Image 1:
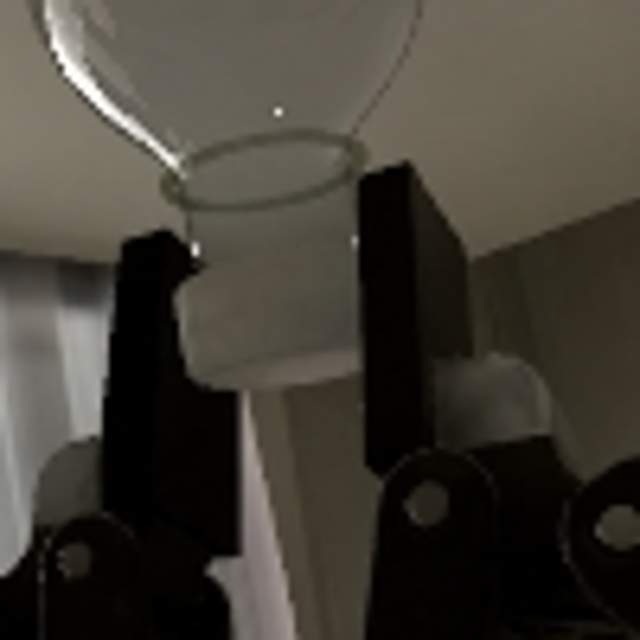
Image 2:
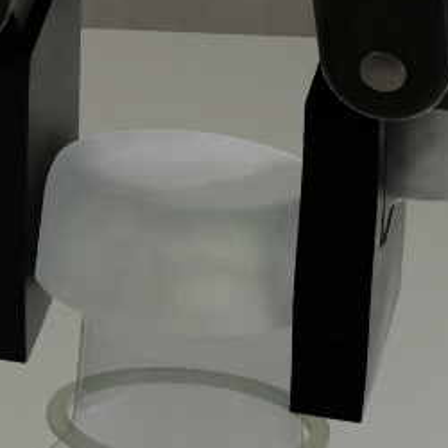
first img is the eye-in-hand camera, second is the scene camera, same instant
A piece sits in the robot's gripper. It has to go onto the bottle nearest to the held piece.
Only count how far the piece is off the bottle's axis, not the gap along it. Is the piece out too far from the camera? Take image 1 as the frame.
No

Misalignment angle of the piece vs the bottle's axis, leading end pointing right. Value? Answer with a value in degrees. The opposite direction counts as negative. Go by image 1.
0
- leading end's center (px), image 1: (286, 277)
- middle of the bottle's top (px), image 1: (277, 250)
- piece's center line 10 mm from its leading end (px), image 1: (299, 355)
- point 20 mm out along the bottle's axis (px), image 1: (303, 402)
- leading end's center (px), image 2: (178, 284)
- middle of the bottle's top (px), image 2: (196, 322)
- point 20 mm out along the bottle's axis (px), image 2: (214, 127)
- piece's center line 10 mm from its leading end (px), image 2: (188, 186)
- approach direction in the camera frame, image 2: [-0.07, 0.93, 0.36]
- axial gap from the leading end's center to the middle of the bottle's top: 4.6 mm
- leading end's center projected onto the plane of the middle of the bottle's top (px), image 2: (174, 329)
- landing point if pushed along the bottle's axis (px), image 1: (280, 242)

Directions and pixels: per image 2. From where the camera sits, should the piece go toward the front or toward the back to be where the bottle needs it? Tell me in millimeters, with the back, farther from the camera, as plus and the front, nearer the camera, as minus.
+2.4 mm

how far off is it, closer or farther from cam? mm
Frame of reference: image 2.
closer, 2.4 mm
